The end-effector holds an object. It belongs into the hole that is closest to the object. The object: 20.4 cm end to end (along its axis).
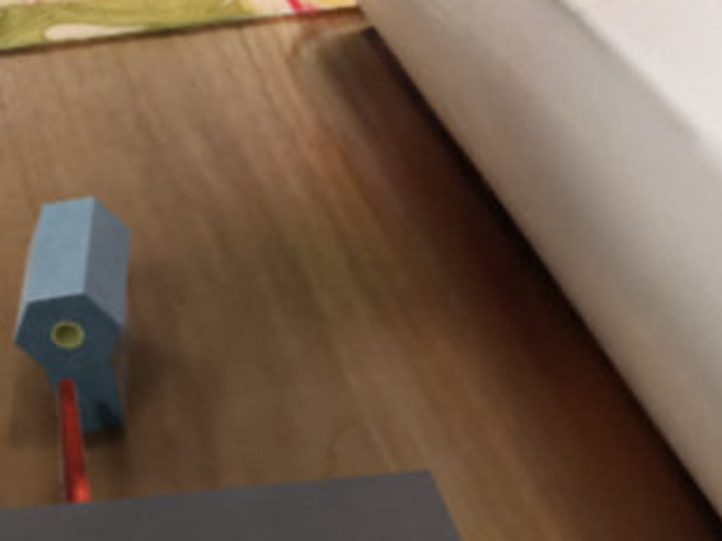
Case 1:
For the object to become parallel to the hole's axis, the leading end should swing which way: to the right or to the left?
right
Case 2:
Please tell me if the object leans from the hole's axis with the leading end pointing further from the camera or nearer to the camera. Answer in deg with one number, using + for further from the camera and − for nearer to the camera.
-1
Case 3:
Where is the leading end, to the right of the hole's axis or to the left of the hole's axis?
right
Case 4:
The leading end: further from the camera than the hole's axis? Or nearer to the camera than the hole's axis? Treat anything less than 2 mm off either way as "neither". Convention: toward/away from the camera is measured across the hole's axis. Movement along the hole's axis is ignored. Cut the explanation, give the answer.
further
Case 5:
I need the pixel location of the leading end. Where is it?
(65, 382)
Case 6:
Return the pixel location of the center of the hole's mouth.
(67, 335)
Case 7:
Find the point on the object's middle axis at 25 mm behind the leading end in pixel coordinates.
(73, 476)
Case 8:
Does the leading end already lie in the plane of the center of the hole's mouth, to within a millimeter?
no
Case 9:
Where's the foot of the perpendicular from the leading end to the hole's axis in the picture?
(63, 367)
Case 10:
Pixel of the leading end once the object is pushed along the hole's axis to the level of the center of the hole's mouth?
(69, 350)
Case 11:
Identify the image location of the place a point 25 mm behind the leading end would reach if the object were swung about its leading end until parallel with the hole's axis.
(54, 474)
